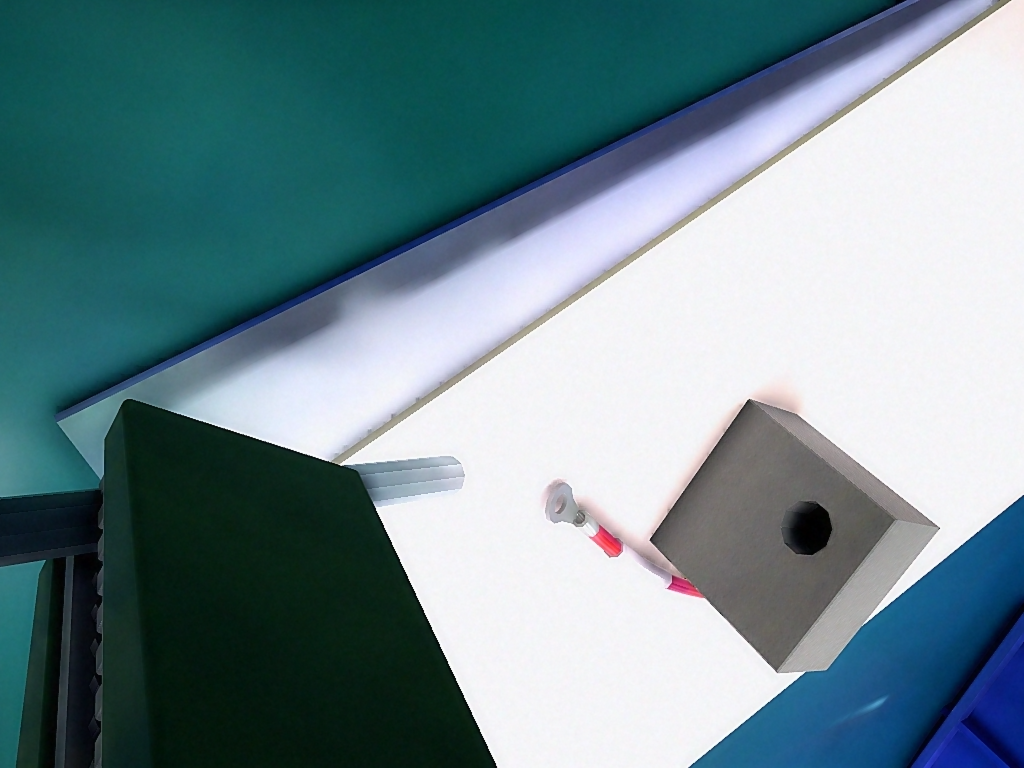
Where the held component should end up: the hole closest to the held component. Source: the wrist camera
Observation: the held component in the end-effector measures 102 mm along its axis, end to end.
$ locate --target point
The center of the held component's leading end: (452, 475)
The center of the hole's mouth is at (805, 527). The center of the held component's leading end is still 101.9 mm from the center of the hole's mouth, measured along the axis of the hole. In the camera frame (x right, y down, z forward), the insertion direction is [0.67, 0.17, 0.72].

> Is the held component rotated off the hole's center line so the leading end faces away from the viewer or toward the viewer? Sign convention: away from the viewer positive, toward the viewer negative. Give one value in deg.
13.9
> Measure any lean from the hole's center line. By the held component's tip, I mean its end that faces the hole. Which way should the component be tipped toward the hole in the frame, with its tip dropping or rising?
dropping
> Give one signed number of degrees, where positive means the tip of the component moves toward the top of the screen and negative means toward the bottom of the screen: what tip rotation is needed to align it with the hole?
-8.5
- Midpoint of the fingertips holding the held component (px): (207, 542)
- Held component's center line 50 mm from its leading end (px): (154, 512)
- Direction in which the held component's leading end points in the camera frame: [0.50, 0.01, 0.87]
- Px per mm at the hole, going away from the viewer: 4.5
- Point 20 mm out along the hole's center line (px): (757, 520)
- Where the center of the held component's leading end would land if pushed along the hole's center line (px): (803, 527)
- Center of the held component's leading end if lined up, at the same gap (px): (454, 474)
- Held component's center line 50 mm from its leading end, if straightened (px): (92, 421)
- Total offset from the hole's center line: 0 mm
